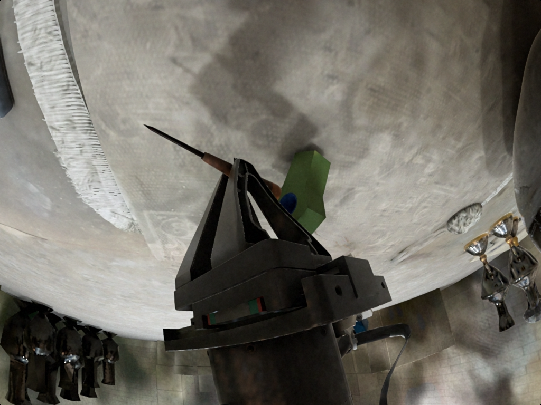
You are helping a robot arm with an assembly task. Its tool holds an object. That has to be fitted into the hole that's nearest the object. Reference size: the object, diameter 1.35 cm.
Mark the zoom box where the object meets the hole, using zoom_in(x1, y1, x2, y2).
zoom_in(220, 150, 320, 250)
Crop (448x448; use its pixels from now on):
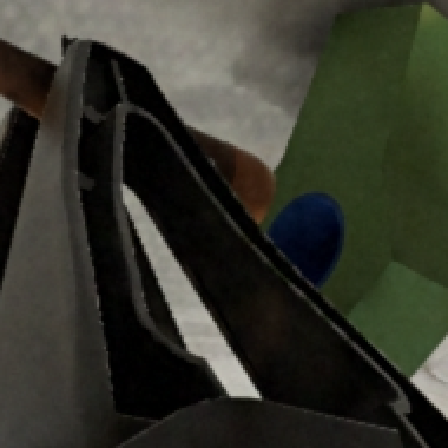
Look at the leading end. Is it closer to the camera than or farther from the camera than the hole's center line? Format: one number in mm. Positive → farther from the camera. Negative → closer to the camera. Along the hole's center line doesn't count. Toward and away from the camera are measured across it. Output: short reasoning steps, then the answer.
Leading end at [253, 202], hole at [300, 247]
Gap along the axis ≈ 16.2 mm
Pushed straight in, it lands at [321, 237]
Its miss has a component of 14.3 px closer to the camera
Scale that way ≈ 3.74 px/mm
Offset = 14.3 / 3.74 = 3.8 mm
So: -3.8
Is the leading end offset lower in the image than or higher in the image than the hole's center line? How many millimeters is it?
higher, 3.3 mm
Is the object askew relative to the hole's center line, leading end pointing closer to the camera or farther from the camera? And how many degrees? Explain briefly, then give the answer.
Leading end at [253, 202]
30 mm back along its center line: [111, 126]
If it were straight, that would be at [104, 127]
The difference has a component of 5.2 px closer to the camera
At about 3.16 px/mm, that's 5.2 / 3.16 = 1.6 mm
Its back end leans asin(1.6 / 30) = 3° that way, so its leading end points farther from the camera
So: farther, 3°
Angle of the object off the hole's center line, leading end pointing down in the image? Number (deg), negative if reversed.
1
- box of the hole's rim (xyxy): [263, 199, 339, 297]
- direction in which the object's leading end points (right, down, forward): [0.69, 0.35, 0.63]
